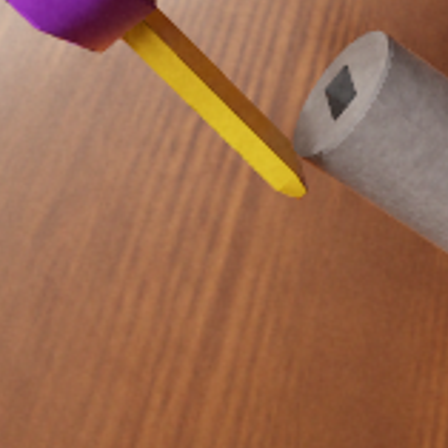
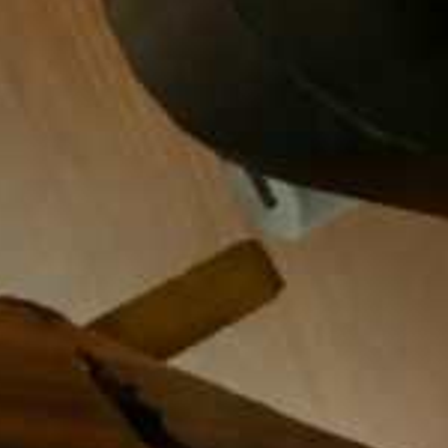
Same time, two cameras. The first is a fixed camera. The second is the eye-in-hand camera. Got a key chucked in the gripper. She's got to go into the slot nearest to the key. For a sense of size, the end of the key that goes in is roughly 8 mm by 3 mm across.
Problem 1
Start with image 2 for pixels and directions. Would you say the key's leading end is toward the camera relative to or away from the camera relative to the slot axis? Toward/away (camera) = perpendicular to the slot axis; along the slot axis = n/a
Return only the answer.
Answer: Away
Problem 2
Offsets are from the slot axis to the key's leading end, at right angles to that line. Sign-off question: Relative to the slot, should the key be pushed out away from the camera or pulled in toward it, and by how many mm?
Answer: In toward the camera, 8 mm
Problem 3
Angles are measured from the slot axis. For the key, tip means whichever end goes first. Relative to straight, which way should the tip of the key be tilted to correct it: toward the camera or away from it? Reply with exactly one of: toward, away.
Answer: toward
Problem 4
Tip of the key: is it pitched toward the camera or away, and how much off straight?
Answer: Away, 12°
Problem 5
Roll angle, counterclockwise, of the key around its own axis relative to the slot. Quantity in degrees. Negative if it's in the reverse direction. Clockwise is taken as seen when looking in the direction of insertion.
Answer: +1
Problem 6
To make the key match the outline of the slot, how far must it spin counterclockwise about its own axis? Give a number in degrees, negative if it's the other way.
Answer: -1
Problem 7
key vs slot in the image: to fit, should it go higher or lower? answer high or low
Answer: high
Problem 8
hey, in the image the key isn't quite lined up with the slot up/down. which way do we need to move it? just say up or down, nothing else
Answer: up
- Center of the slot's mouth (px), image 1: (340, 92)
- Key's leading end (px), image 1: (300, 182)
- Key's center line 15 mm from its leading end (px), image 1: (210, 92)
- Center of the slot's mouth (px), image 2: (253, 172)
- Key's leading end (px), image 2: (271, 262)
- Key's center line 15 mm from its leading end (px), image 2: (171, 318)
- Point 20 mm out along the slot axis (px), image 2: (99, 252)
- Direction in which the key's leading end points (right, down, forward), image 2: [0.80, -0.41, 0.44]
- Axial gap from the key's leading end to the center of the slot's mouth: 0.000 m
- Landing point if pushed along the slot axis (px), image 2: (274, 260)
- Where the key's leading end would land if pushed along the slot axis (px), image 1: (304, 184)
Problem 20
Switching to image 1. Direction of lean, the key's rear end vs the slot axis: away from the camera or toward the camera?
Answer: Toward
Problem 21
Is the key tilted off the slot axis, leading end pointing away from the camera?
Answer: Yes
